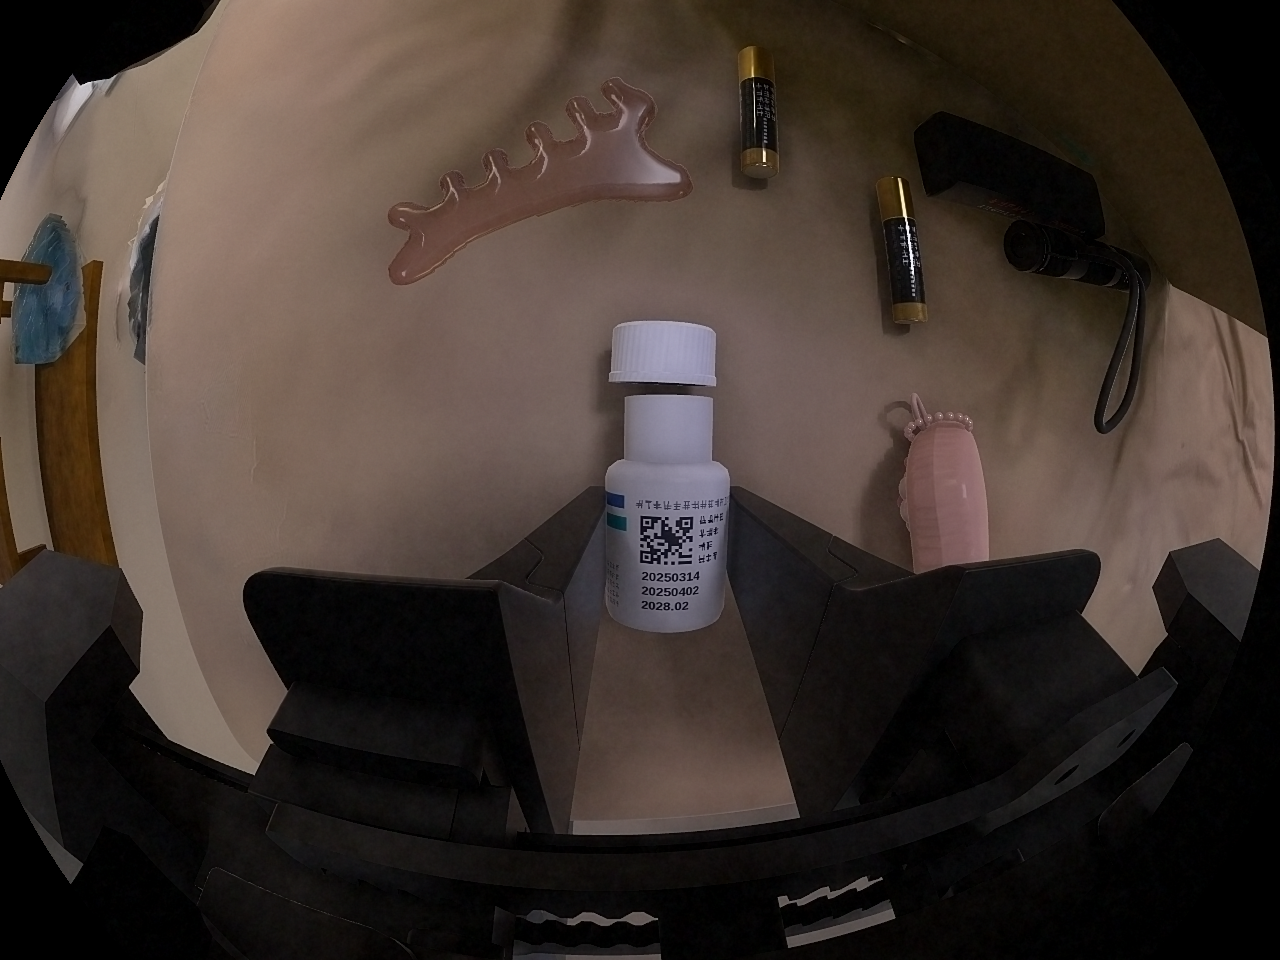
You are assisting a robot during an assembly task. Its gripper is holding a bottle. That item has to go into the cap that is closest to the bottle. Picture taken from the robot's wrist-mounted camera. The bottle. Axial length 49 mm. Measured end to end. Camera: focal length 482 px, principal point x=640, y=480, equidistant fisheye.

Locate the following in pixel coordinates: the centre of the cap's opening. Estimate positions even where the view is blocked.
x=662, y=383

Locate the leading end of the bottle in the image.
x=668, y=397

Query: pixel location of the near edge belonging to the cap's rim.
x=662, y=382

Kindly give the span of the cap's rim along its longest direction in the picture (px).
91 px

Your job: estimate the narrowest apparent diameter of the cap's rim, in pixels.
2 px

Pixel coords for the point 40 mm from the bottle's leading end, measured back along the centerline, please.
x=665, y=578

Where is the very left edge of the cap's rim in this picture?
x=616, y=381

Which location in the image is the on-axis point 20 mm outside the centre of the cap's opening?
x=658, y=468

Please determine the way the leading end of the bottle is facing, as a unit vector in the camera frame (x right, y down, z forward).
[0.01, -0.99, -0.10]

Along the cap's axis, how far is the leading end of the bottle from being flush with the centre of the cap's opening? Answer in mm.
3.2 mm

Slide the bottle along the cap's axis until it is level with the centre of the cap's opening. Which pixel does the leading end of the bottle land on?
x=669, y=383

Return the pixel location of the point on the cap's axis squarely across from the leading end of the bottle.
x=661, y=397

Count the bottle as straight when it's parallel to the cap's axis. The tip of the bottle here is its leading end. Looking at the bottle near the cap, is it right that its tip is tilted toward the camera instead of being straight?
No

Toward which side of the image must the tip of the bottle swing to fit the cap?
Right

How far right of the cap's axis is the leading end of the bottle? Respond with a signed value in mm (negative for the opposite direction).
1.6

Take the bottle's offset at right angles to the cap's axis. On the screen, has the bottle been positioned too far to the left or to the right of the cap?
It has been positioned too far to the right.
